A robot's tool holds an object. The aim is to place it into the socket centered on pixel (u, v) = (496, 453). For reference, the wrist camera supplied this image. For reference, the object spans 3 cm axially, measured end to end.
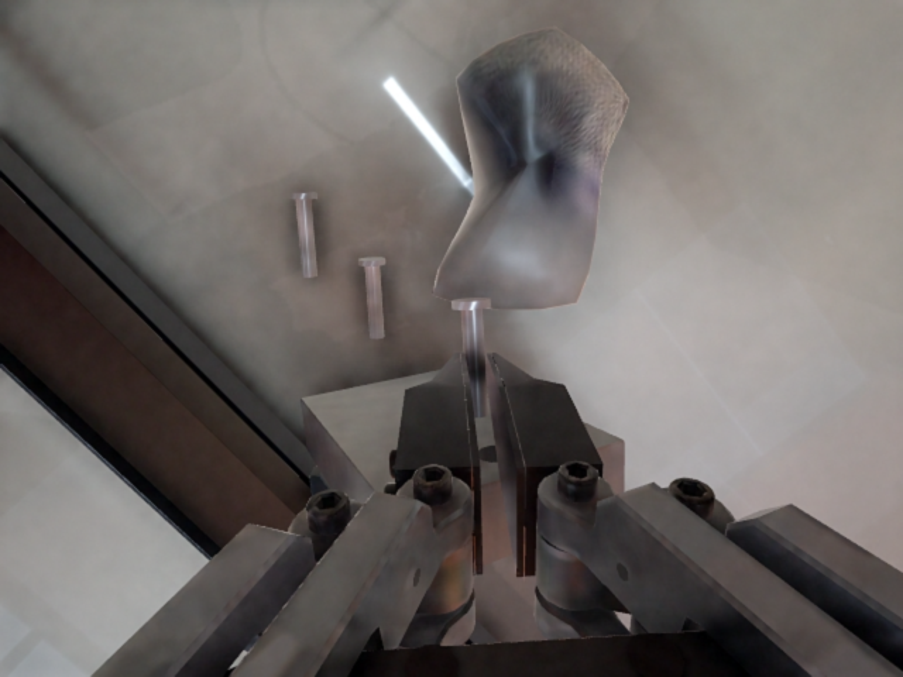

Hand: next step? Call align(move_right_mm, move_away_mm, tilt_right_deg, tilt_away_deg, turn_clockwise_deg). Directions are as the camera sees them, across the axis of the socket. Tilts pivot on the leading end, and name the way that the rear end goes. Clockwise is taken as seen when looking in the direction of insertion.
align(3.9, -9.5, 0, -3, 0)

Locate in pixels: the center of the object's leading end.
(478, 414)

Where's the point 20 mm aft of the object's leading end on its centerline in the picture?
(473, 338)

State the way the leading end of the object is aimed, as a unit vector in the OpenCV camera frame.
[0.07, 0.98, 0.16]

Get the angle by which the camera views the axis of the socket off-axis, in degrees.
65

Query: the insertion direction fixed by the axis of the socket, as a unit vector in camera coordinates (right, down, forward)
[0.07, 0.97, 0.22]

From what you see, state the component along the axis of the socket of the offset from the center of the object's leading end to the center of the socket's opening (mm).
6.7

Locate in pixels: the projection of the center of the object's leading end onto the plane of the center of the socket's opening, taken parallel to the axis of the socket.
(479, 438)
